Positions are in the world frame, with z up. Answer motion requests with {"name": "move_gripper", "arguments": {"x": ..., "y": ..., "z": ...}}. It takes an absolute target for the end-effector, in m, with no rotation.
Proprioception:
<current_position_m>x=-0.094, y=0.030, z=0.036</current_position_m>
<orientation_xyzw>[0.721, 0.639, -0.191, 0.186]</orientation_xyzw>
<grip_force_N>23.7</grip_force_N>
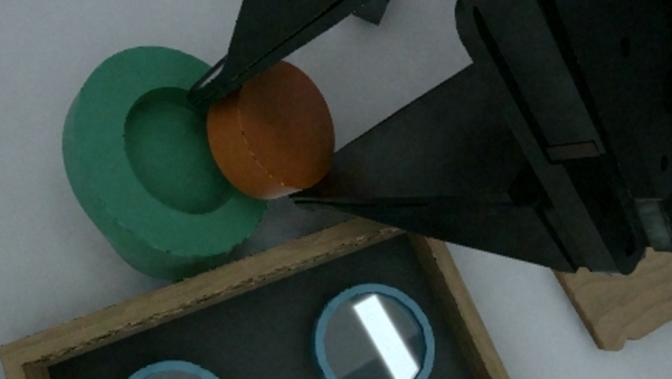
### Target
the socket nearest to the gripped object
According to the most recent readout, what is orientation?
[0.721, 0.639, -0.191, 0.186]
